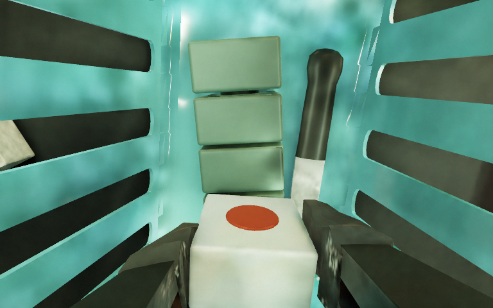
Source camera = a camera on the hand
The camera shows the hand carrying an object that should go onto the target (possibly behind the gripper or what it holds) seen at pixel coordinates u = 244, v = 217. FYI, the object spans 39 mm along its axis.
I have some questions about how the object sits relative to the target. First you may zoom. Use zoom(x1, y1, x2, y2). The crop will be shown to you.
zoom(170, 140, 320, 290)
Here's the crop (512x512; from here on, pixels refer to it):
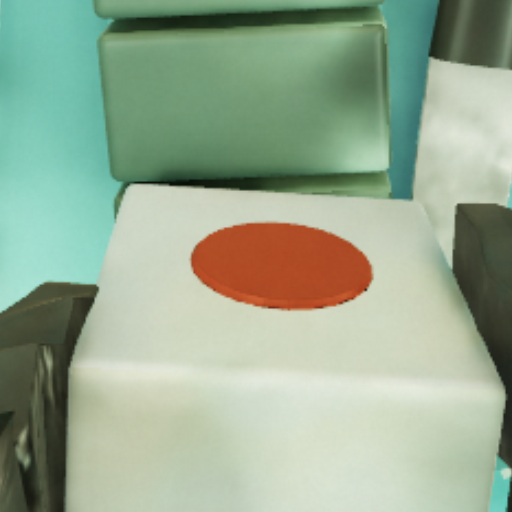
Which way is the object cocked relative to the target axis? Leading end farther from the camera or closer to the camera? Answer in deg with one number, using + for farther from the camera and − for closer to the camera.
0
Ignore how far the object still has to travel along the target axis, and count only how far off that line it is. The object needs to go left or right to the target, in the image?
Left
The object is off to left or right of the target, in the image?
Right
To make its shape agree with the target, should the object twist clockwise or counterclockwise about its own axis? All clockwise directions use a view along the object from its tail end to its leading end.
counterclockwise
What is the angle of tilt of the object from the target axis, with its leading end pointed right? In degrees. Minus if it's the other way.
-3
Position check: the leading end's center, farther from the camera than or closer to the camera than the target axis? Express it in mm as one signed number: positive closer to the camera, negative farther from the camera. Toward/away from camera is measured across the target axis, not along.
3
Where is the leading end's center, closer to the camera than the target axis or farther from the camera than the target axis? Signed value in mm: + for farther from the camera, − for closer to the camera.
-3
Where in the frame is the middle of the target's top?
(255, 264)
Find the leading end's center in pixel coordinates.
(269, 267)
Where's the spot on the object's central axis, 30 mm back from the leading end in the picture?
(277, 419)
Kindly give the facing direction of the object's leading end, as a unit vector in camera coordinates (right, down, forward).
[-0.02, -0.24, 0.97]
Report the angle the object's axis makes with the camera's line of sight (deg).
27°
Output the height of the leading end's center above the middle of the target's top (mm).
7 mm
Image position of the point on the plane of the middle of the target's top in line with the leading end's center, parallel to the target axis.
(270, 243)
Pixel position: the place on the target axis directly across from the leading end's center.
(252, 289)
